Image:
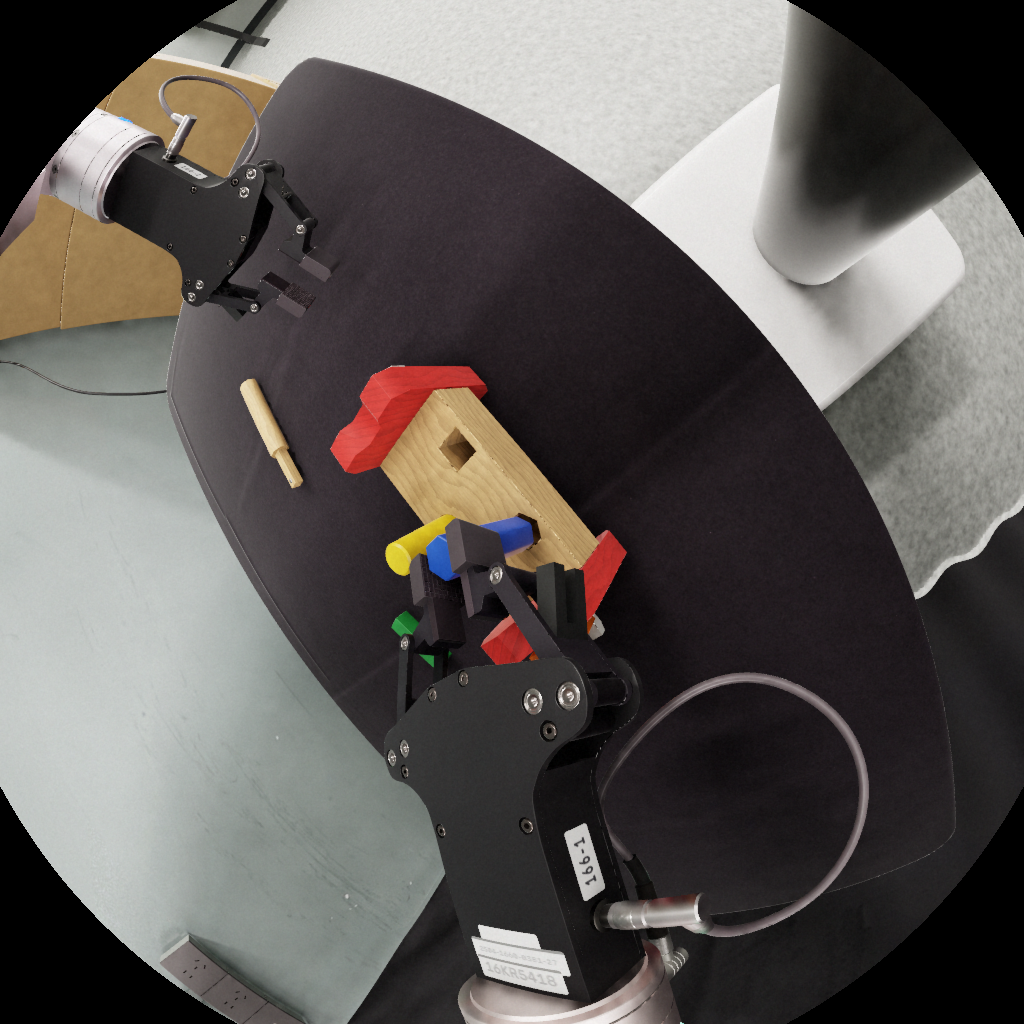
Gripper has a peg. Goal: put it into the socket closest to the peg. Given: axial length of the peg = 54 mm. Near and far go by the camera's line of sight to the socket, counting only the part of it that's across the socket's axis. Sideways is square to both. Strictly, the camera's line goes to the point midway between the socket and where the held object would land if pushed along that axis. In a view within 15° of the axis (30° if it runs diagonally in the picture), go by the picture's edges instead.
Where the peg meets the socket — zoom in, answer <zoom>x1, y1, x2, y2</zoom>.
<zoom>480, 470, 580, 570</zoom>
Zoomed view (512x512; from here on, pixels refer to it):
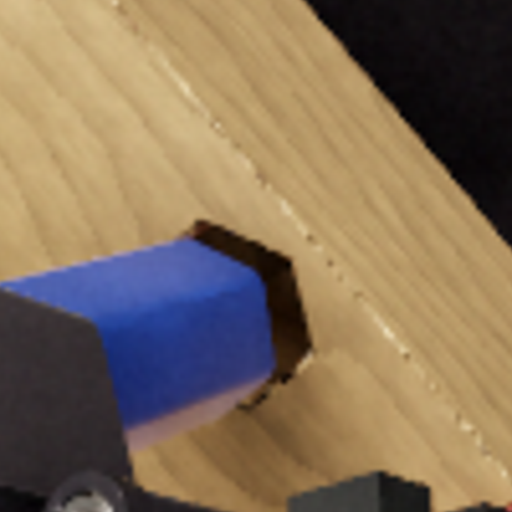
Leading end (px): [201, 328]
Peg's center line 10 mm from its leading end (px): [142, 347]
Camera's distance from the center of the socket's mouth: 18.4 cm
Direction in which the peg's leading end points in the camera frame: [0.52, -0.11, 0.85]
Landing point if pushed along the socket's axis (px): [212, 320]
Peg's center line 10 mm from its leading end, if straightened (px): [150, 368]

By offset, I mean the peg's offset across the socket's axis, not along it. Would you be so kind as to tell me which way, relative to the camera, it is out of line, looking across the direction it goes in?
Away from the camera

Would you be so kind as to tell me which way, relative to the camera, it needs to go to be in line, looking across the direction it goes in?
Toward the camera

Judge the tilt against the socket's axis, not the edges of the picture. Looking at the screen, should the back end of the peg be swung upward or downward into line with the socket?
downward

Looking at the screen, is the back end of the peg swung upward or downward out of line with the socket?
upward
